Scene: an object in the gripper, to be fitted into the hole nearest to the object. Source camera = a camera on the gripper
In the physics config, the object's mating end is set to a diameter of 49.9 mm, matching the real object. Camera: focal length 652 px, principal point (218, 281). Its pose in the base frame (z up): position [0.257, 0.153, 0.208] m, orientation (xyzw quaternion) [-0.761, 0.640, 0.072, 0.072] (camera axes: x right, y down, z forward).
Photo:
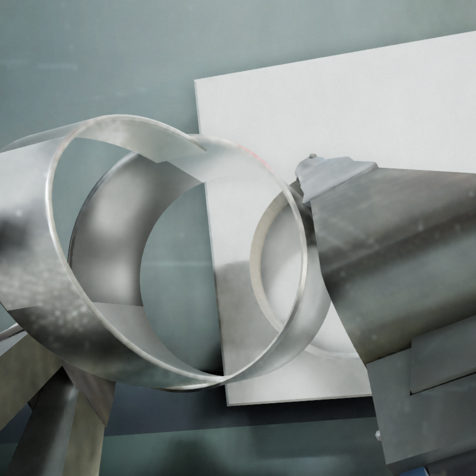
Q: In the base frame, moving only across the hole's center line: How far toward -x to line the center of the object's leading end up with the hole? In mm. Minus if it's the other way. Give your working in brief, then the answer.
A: Move to the right ≈ 26.9 mm, along [0.17, -0.98, 0.00]
Move toward the bottom of the picture ≈ -4.1 mm, along [-0.98, -0.17, 0.00]
x: 26.9 × 0.17 + -4.1 × -0.98 = 8.6 mm
Answer: -8.6
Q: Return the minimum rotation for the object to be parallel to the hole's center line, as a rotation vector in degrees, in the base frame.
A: [9, -2, 0]
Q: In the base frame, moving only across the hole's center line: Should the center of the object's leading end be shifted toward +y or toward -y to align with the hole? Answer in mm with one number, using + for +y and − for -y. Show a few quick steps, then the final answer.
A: Move to the right ≈ 26.9 mm, along [0.17, -0.98, 0.00]
Move toward the bottom of the picture ≈ -4.1 mm, along [-0.98, -0.17, 0.00]
y: 26.9 × -0.98 + -4.1 × -0.17 = -25.7 mm
Answer: -25.7
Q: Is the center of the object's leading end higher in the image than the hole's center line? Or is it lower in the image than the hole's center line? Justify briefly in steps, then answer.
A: Leading end at (230, 275), hole at (346, 262)
Gap along the axis ≈ 27.9 mm
Pushed straight in, it lands at (248, 277)
Its miss has a component of 14.6 px toward the bottom of the picture
Scale that way ≈ 3.61 px/mm
Offset = 14.6 / 3.61 = 4.0 mm
Answer: Lower
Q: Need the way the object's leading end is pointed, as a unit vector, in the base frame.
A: [-0.03, -0.15, -0.99]
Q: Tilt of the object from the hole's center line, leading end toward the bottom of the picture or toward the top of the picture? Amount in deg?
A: Down, 3°
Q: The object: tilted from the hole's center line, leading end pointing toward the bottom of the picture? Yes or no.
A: Yes
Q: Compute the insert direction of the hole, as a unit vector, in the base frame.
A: [0.00, 0.00, -1.00]
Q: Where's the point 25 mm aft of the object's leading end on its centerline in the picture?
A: (191, 264)
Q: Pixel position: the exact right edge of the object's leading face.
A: (335, 273)
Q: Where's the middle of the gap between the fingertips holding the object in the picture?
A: (206, 238)
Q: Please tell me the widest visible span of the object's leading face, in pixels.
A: 208 px
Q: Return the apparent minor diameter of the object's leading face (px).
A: 196 px
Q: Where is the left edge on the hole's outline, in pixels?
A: (249, 263)
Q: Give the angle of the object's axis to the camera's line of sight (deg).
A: 19°
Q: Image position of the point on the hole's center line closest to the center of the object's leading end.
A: (344, 256)
